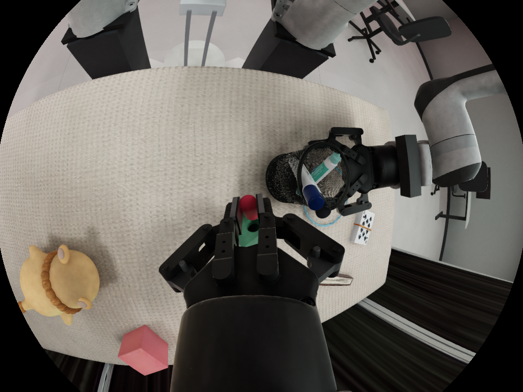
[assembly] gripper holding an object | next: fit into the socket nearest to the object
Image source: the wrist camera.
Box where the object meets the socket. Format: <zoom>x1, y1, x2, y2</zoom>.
<zoom>180, 160, 280, 260</zoom>
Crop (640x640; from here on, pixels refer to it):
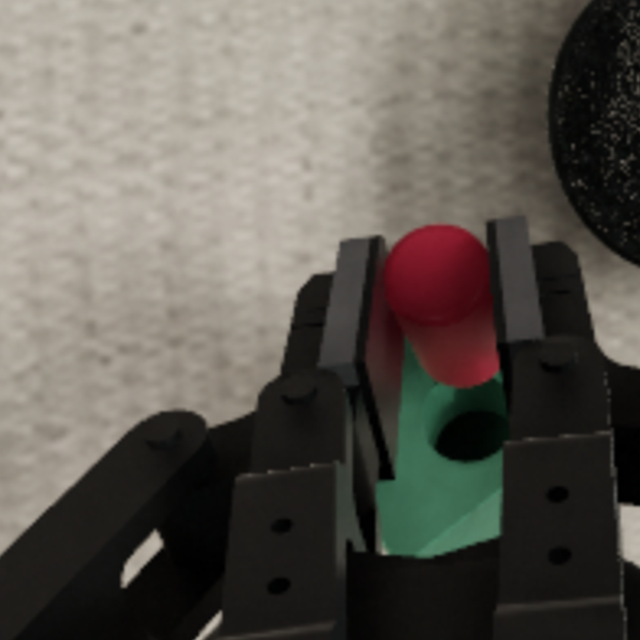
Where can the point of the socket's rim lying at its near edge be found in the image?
x=480, y=460
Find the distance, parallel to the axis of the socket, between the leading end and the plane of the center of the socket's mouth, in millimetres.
13.4 mm
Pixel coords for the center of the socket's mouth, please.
x=468, y=416
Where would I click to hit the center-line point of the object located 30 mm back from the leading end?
x=439, y=282
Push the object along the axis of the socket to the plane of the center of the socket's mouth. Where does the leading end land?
x=471, y=372
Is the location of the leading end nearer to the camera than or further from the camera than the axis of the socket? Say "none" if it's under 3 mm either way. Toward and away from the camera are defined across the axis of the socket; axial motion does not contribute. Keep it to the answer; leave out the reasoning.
further
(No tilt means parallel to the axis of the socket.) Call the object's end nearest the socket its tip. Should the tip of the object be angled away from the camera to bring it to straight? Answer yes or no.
no
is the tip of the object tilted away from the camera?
yes
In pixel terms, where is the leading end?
x=464, y=344
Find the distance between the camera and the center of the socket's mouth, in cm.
22.5 cm
